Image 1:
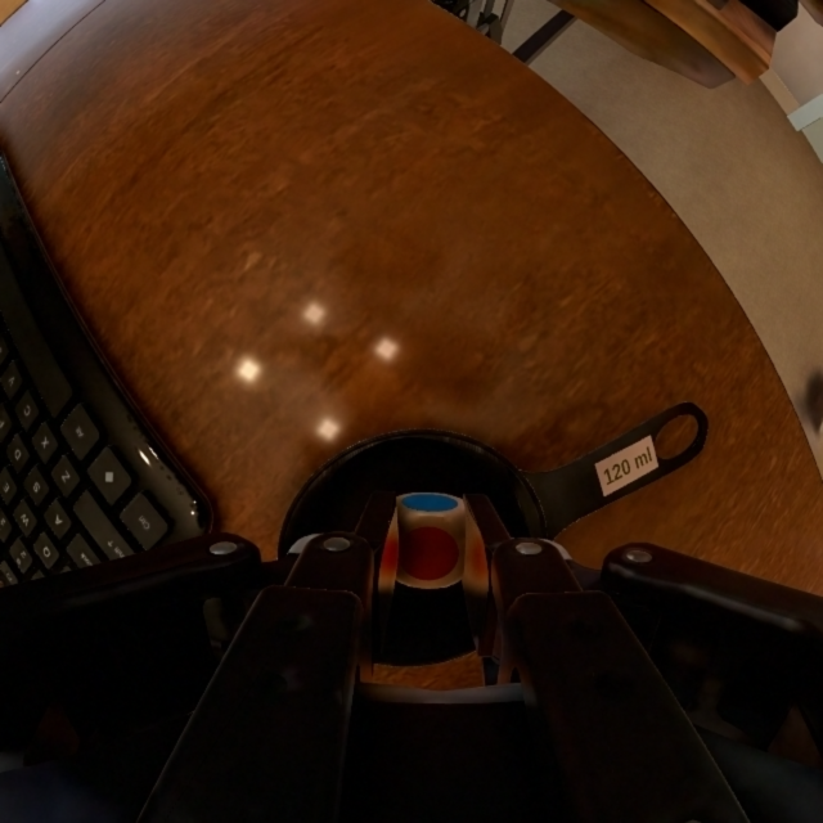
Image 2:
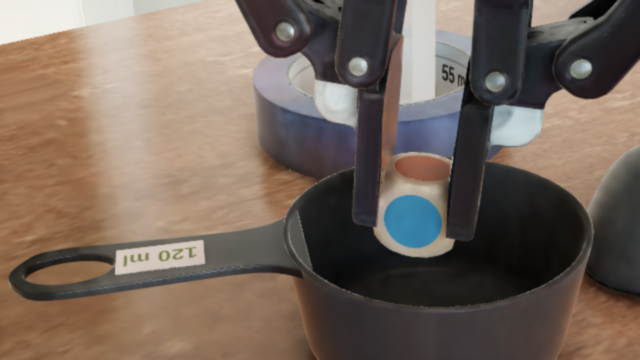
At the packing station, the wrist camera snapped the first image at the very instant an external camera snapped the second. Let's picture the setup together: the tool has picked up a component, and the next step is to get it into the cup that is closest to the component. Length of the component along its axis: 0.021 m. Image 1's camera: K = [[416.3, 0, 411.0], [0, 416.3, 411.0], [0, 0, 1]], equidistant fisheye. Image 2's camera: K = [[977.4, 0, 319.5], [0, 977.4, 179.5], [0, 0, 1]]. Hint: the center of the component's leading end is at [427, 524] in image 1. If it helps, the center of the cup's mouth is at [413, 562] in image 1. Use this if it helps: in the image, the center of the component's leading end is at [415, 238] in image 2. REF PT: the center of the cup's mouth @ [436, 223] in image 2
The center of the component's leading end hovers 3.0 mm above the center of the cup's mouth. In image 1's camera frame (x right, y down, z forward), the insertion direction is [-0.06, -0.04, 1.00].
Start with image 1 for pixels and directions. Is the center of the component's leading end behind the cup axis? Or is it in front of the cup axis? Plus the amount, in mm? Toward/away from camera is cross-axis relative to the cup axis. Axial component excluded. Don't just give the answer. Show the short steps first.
Image 1: leading end at [427, 524], cup at [413, 562]
Image 2: leading end at [415, 238], cup at [436, 223]
Let g be the gap along the axis, d the offset away from image 1's camera, and s the offset to the right in image 1
s ≈ 6.7 mm
In image 1 it looks -10.5 mm out along the axis: 0.4 g + 0.91 d - 0.06 s = -10.5
In image 2 it looks -4.1 mm out along the axis: 0.86 g + 0.51 d - 0.05 s = -4.1
Solving: g = 3.0 mm, d = -12.4 mm
Answer: in front, 12.4 mm
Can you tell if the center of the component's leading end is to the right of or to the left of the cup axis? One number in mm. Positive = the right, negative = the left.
6.7
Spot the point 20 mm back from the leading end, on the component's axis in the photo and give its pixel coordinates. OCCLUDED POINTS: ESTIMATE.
[427, 552]
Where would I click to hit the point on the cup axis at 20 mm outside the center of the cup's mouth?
[418, 591]
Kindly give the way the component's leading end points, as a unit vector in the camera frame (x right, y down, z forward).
[0.04, -0.09, 1.00]
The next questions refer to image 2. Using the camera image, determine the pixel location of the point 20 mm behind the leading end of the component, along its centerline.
[423, 172]
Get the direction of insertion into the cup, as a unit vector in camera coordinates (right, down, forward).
[0.04, 0.88, 0.47]
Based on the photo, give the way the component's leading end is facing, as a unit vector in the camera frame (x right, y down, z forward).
[-0.06, 0.89, 0.45]
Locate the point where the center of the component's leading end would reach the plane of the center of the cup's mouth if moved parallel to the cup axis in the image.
[415, 248]
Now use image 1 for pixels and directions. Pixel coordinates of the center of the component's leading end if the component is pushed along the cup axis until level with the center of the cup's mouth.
[427, 521]
